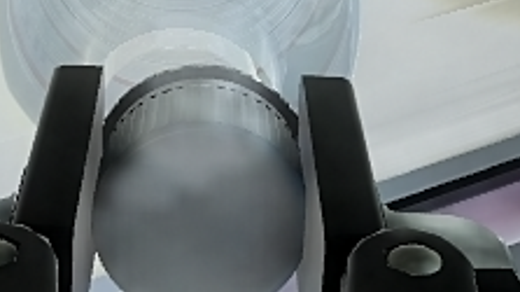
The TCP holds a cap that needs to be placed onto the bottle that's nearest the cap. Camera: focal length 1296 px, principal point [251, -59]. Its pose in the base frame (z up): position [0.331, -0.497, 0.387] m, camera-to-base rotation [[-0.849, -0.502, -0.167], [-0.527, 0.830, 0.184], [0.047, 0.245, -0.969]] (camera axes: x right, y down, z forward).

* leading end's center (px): [202, 164]
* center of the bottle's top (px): [178, 126]
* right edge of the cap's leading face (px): [310, 164]
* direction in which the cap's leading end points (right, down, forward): [-0.03, -0.27, 0.96]
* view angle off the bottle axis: 22 deg
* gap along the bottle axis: 0.007 m
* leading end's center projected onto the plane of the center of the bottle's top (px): [201, 142]
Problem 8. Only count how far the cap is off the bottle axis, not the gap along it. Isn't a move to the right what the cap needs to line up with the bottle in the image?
No
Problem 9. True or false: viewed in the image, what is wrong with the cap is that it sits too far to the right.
True
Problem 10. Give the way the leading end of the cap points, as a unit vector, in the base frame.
[0.00, -0.03, -1.00]
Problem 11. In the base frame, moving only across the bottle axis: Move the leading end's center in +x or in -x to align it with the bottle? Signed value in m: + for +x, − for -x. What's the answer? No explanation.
+0.004
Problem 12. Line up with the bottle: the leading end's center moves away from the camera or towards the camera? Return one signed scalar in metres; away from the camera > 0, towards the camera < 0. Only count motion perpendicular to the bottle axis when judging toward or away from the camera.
-0.002
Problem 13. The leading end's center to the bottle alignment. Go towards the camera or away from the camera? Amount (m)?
0.002 m towards
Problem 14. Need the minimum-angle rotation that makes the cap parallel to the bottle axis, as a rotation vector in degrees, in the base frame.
[2, 0, 0]
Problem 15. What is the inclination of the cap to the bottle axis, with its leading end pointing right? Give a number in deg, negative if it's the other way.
+1
